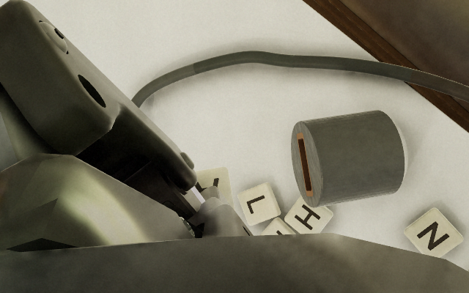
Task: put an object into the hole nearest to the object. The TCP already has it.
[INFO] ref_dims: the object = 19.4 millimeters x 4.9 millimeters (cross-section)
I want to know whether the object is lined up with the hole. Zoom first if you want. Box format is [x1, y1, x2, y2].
[180, 90, 350, 260]
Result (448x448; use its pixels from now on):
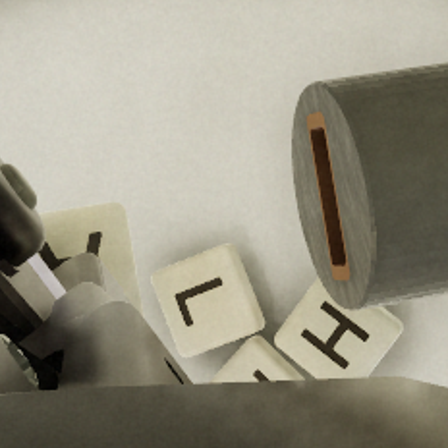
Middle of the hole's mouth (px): [328, 196]
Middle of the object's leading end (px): [131, 266]
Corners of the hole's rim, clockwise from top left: [309, 129], [323, 124], [347, 266], [332, 265]
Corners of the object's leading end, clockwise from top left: [114, 202], [127, 199], [149, 332], [136, 332]
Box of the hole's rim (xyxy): [309, 124, 347, 266]
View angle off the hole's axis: 72 deg
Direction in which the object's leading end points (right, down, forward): [0.91, -0.12, 0.39]
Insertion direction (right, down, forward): [0.98, -0.15, 0.16]
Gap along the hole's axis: 33 mm
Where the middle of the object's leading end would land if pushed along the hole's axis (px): [348, 230]
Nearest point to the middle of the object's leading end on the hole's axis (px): [119, 229]
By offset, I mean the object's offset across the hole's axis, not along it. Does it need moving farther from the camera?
Yes.
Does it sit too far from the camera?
No.
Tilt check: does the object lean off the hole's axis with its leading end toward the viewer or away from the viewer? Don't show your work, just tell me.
Away
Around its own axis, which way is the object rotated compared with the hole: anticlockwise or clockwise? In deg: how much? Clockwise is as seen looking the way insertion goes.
Anticlockwise, 2 deg
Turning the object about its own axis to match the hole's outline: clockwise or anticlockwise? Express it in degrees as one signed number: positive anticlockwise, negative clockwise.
-2
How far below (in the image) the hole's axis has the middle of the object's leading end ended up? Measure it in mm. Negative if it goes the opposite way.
6
